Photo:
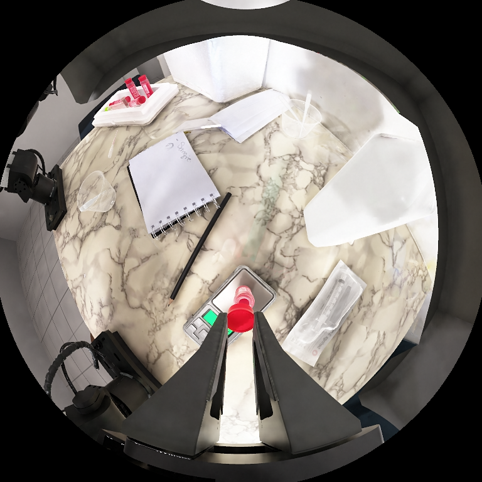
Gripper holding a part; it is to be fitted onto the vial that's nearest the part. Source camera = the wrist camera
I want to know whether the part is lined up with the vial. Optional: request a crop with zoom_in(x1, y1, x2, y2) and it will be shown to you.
zoom_in(200, 260, 300, 360)
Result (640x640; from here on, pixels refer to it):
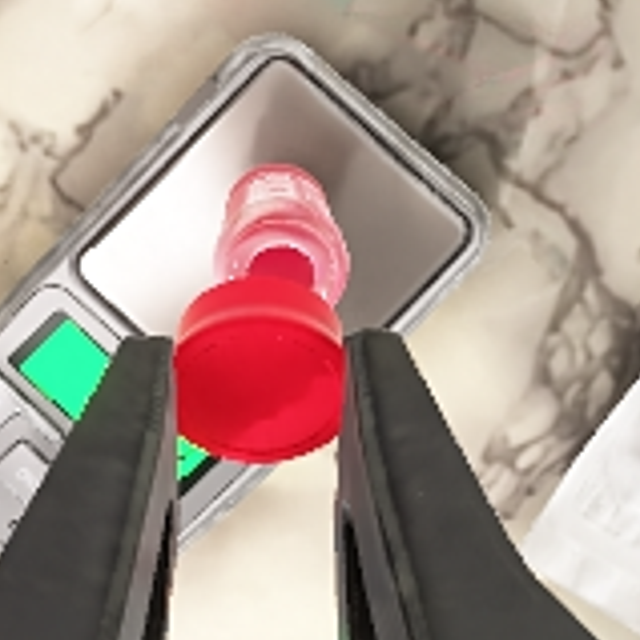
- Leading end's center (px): (259, 339)
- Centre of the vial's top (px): (281, 280)
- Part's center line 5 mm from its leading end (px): (259, 371)
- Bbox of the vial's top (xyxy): [221, 223, 341, 337]
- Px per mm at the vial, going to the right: 7.7
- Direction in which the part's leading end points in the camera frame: [0.00, -0.24, 0.97]

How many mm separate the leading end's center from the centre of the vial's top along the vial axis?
Can't tell exactly from nearly end-on: about 25 to 40 mm. A side view would help.
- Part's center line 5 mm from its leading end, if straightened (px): (259, 353)
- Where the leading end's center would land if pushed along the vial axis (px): (260, 269)

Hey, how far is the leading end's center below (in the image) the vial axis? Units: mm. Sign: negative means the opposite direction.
-2

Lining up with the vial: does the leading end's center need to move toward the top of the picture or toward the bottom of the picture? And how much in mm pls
2 mm down

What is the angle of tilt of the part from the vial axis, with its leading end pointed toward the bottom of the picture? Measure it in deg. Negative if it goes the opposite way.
-23

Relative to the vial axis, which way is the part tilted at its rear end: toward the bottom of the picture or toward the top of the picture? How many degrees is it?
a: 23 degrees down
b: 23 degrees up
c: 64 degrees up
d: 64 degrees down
a
